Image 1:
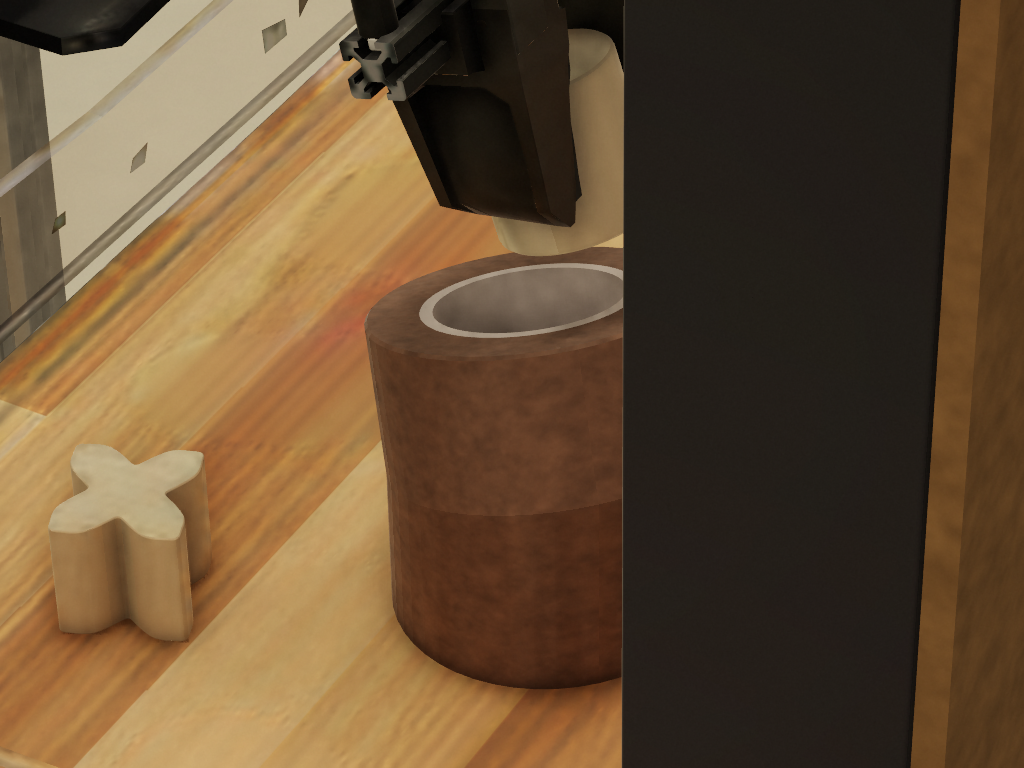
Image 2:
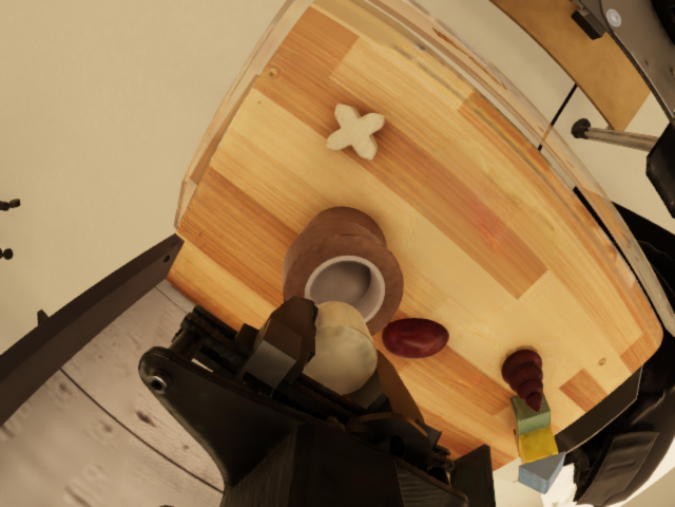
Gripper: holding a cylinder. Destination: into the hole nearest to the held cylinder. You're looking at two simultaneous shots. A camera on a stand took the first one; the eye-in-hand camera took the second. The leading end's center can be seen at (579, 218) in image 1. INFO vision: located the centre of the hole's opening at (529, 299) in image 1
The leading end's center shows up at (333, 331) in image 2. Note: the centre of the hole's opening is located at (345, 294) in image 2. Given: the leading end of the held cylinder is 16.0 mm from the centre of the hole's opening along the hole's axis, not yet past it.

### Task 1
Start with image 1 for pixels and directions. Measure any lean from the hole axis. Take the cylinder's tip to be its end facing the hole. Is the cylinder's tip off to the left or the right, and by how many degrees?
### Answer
The right, 9°

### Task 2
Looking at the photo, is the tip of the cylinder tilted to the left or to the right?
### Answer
To the right.

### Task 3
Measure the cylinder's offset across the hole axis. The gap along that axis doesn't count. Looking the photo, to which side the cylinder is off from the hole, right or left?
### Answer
Right

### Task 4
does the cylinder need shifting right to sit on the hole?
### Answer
no

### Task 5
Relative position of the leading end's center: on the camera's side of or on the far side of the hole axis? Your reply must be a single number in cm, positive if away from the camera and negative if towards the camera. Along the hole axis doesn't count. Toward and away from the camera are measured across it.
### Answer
-0.77

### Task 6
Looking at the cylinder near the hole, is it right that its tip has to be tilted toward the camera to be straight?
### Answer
Yes
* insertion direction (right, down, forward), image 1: [0.13, 0.94, 0.33]
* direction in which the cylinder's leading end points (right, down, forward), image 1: [0.28, 0.86, 0.42]
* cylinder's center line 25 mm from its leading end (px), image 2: (337, 356)
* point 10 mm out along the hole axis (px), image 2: (349, 304)
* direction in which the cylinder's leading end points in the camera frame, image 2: [-0.07, -0.15, 0.99]
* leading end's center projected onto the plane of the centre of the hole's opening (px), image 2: (328, 314)
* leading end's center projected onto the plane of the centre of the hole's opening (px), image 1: (591, 305)
